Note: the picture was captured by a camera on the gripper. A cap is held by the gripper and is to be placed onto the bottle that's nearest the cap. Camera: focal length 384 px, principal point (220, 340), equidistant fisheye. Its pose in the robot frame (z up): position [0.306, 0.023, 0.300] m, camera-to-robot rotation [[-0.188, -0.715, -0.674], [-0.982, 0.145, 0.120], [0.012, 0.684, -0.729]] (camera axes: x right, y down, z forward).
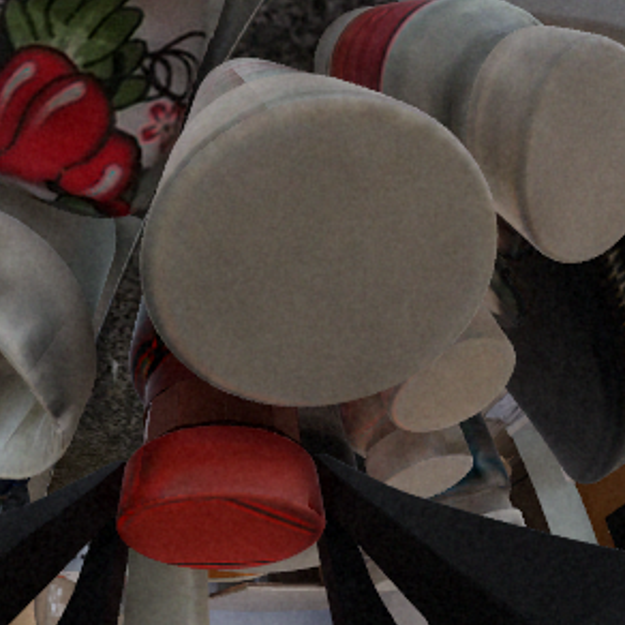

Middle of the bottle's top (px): (222, 465)
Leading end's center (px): (220, 481)
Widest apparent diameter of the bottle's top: 162 px
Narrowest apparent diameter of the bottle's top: 77 px
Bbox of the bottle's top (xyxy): [141, 420, 303, 497]
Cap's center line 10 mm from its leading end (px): (221, 518)
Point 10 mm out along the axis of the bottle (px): (223, 501)
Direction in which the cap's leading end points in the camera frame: [-0.01, -0.63, 0.78]
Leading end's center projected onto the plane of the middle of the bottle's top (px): (220, 465)
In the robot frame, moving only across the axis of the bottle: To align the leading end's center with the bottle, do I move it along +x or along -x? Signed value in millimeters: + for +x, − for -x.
0
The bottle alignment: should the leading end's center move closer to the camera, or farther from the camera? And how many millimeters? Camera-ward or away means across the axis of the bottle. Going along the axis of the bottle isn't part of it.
0 mm
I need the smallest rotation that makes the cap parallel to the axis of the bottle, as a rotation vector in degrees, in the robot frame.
[-1, -4, 0]
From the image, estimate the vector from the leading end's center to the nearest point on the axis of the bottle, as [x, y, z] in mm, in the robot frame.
[-0.1, -0.6, 0.0]
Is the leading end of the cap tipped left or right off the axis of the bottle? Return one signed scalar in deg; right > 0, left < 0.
0
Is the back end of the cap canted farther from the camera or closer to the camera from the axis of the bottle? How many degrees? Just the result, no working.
4° closer
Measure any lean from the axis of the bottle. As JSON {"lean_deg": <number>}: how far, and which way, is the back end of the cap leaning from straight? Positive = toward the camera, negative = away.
{"lean_deg": 4}
